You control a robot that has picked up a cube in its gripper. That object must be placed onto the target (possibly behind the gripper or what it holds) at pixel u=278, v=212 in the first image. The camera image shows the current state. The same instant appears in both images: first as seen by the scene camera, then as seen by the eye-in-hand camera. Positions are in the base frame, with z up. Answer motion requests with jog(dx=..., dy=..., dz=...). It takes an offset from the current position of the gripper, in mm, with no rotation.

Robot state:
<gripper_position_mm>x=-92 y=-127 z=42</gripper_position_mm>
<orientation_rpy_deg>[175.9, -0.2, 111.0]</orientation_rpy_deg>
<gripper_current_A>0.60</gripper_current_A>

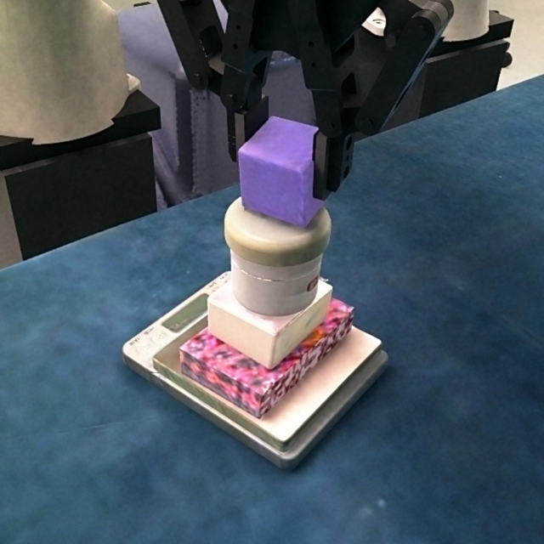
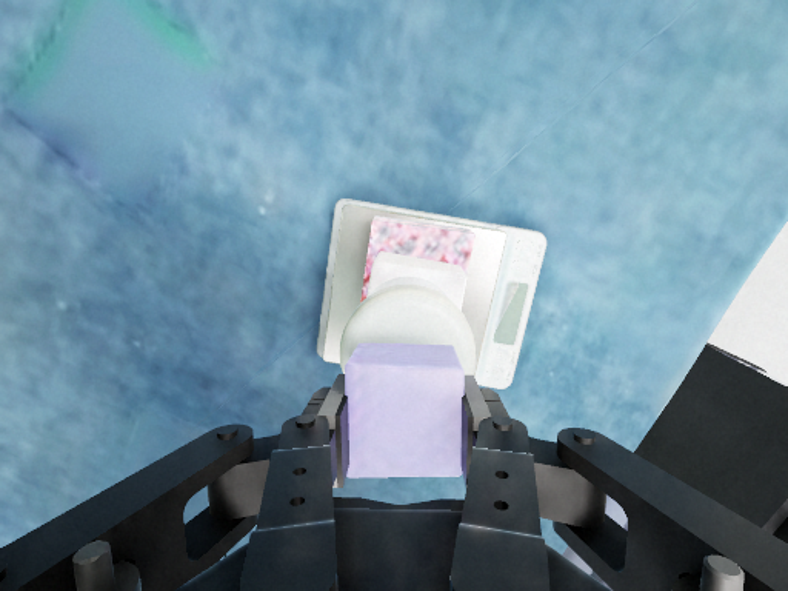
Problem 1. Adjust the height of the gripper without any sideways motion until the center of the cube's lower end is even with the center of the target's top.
jog(dx=0, dy=0, dz=-3)
